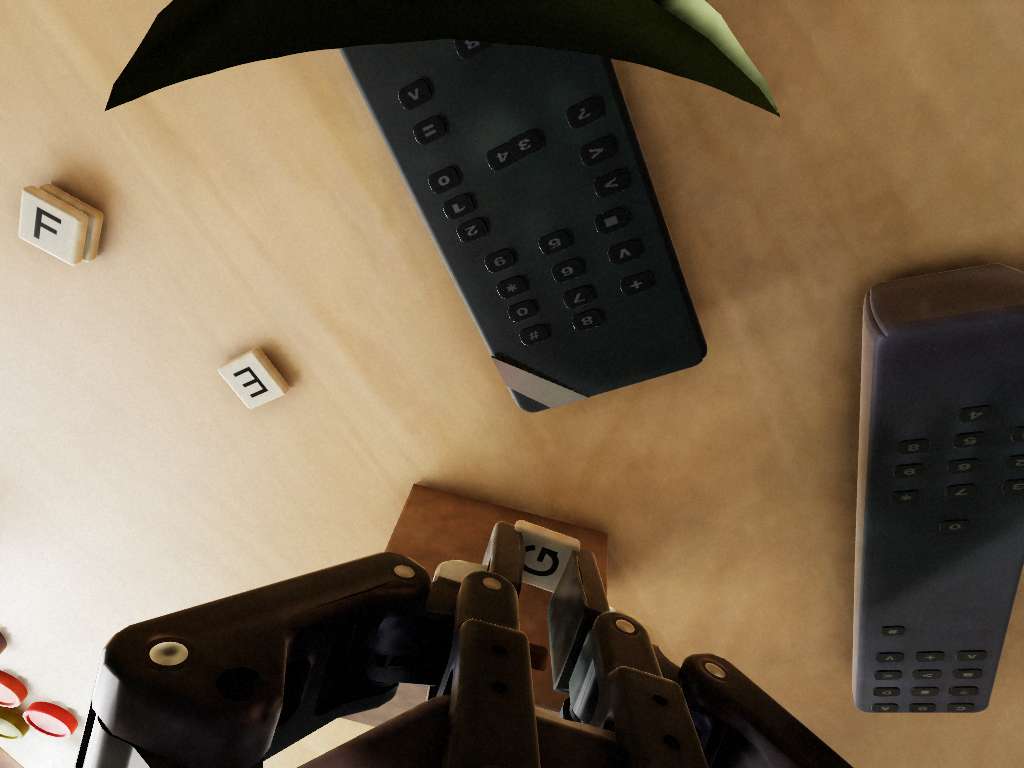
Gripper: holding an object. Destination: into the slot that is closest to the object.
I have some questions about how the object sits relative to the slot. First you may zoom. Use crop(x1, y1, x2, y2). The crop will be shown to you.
crop(410, 500, 620, 710)
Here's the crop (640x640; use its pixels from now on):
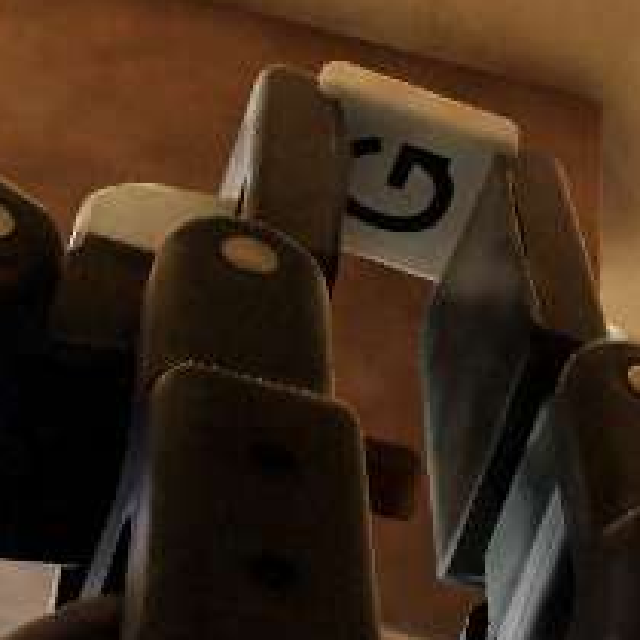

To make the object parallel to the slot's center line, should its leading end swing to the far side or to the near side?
Far side

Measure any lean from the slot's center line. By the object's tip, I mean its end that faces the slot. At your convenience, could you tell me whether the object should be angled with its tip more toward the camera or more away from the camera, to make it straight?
Away
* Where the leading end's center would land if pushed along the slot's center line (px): (307, 405)

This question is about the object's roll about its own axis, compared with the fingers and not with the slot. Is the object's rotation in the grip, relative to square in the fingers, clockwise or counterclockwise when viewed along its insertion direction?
Clockwise
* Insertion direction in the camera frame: [-0.20, 0.82, 0.54]
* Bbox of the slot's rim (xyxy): [188, 393, 423, 524]
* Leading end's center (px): (359, 244)
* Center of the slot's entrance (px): (307, 458)

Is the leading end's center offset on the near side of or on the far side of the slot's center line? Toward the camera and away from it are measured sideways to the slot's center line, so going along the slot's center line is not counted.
Far side

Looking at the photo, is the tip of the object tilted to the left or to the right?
To the left.

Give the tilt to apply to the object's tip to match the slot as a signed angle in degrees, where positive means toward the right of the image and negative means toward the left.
+4.5°
